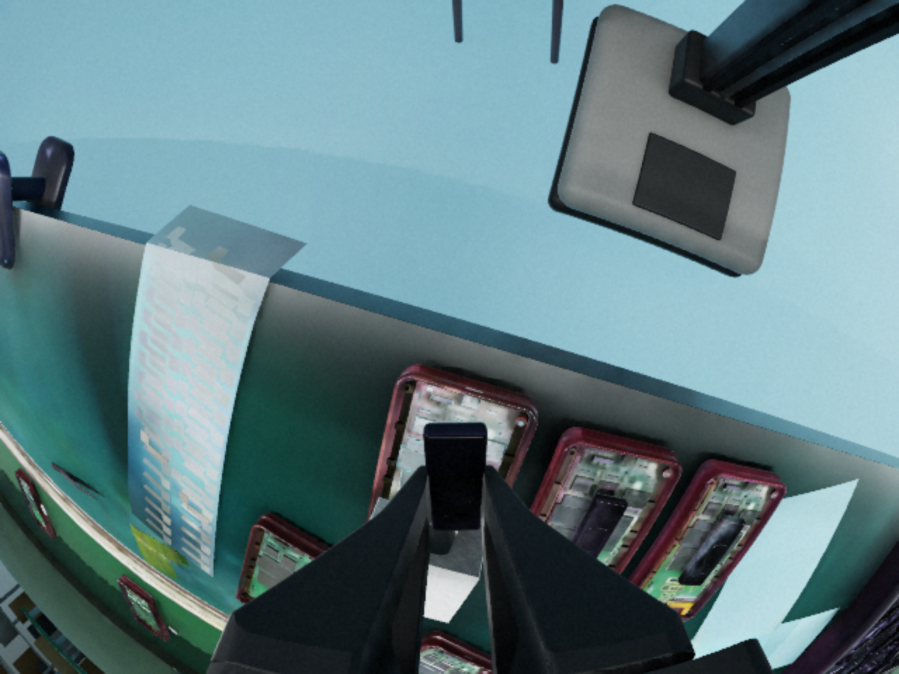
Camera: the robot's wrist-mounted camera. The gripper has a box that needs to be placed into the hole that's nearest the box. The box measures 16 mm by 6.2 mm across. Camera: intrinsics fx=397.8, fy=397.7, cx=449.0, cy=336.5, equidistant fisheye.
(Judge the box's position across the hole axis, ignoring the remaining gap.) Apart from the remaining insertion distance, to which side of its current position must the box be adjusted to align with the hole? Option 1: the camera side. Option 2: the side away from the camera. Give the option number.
1

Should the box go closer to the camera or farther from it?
Closer

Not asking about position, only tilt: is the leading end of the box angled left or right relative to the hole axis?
Right

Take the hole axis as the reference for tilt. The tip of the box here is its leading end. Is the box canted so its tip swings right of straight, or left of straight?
Right

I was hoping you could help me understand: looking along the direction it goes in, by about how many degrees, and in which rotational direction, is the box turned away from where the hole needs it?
12° counterclockwise

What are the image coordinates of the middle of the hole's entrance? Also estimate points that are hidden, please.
[425, 535]

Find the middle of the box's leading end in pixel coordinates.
[456, 525]

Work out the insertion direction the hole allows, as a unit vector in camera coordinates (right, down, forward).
[-0.20, 0.83, 0.51]

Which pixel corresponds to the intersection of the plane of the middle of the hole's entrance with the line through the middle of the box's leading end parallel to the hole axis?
[455, 528]

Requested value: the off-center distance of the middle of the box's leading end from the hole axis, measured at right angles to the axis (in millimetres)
10.6 mm
